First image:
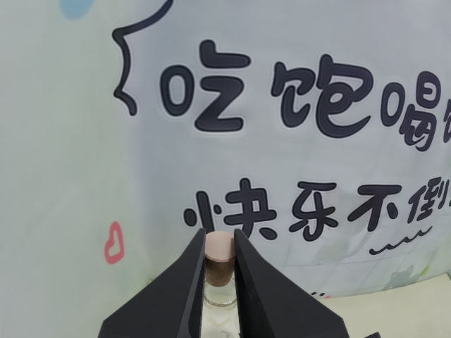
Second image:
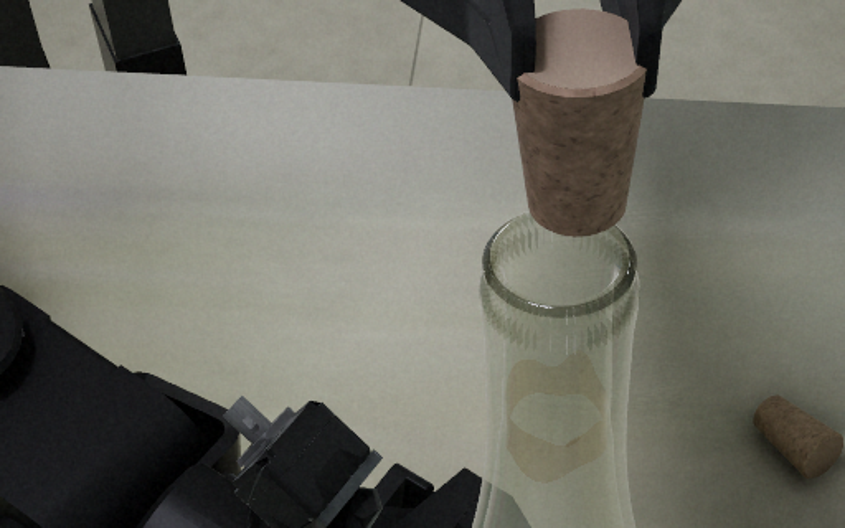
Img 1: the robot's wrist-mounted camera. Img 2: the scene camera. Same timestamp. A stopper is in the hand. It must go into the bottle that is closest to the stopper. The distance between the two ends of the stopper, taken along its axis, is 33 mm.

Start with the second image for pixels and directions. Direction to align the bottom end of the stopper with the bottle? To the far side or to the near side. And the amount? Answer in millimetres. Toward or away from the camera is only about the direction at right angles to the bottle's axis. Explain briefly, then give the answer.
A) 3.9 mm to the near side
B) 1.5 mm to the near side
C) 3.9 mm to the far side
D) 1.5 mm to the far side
The second image: leading end at [577, 206], bottle at [559, 256]
The first image: leading end at [217, 276], bottle at [221, 289]
Let g be the gap along the axis, d the offset away from the second image's camera, and s the offset to the right in the second image
s ≈ 2.8 mm
In the second image it looks 8.5 mm out along the axis: 0.71 g + 0.71 d - 0.01 s = 8.5
In the first image it looks 8.1 mm out along the axis: 0.5 g - 0.86 d + 0.03 s = 8.1
Solving: g = 13.5 mm, d = -1.5 mm
Final answer: D

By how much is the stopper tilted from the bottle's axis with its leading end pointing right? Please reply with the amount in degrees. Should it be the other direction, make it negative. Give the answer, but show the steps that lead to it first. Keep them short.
Leading end at [577, 206]
30 mm back along its center line: [578, 65]
If it were straight, that would be at [582, 67]
The difference has a component of 4.2 px left
At about 6.38 px/mm, that's 4.2 / 6.38 = 0.7 mm
Its top leans asin(0.7 / 30) = 1° that way, so its leading end points right
Final answer: 1

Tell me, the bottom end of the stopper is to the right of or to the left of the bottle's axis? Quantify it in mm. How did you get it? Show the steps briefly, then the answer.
Leading end at [577, 206], bottle at [559, 256]
Gap along the axis ≈ 13.6 mm
Pushed straight in, it lands at [574, 262]
Its miss has a component of 15.9 px right
Scale that way ≈ 5.62 px/mm
Offset = 15.9 / 5.62 = 2.8 mm
Final answer: right, 2.8 mm
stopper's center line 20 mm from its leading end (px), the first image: [219, 259]
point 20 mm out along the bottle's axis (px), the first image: [222, 273]
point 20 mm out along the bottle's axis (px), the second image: [561, 172]
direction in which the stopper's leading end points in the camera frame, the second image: [0.07, 0.72, 0.69]
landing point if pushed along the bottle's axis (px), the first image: [217, 287]

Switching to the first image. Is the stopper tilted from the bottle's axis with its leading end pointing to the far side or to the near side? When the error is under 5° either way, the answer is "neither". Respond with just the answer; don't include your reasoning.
neither

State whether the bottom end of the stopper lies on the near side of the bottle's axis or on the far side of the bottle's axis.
far side
